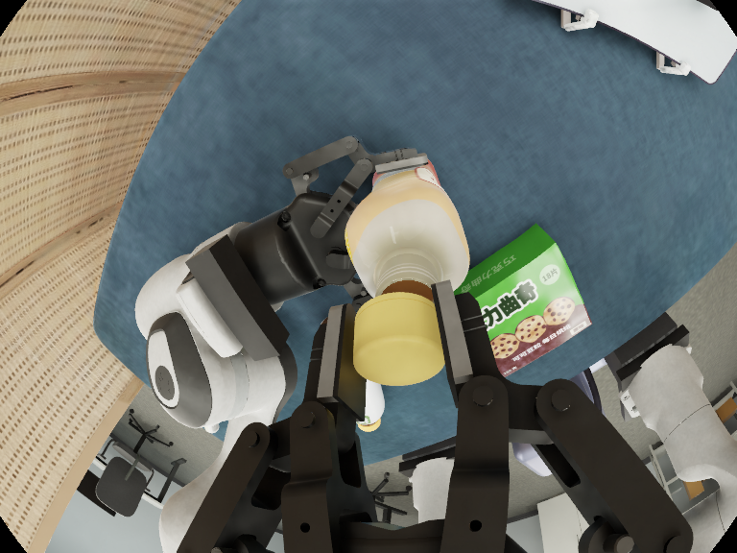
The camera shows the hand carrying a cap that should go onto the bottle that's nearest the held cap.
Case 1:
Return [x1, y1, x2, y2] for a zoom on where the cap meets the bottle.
[310, 240, 470, 400]
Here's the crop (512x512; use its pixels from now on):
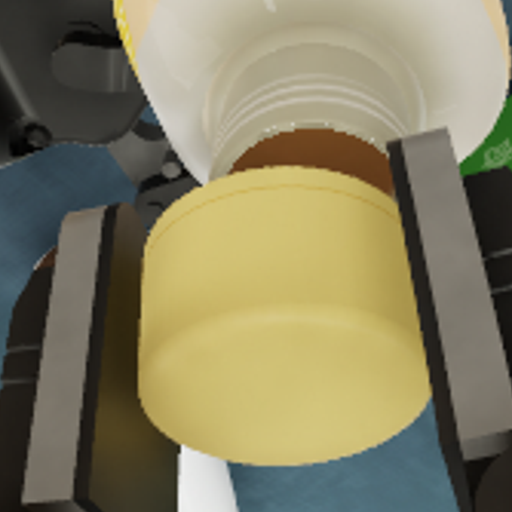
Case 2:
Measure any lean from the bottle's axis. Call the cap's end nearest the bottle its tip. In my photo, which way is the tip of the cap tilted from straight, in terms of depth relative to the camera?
Toward the camera
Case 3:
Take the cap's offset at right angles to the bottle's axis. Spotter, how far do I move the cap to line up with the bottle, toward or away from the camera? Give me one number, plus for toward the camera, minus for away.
+1.6 mm
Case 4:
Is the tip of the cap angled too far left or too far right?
Too far left
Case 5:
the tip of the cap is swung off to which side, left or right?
left
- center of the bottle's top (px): (313, 212)
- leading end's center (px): (280, 260)
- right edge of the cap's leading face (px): (416, 255)
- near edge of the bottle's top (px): (316, 116)
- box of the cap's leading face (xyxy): [144, 164, 416, 337]
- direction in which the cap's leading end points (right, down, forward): [0.02, -0.67, 0.74]
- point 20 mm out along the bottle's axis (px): (312, 326)
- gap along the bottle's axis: 7.4 mm
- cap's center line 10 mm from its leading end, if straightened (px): (277, 319)
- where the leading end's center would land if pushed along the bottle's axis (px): (282, 222)
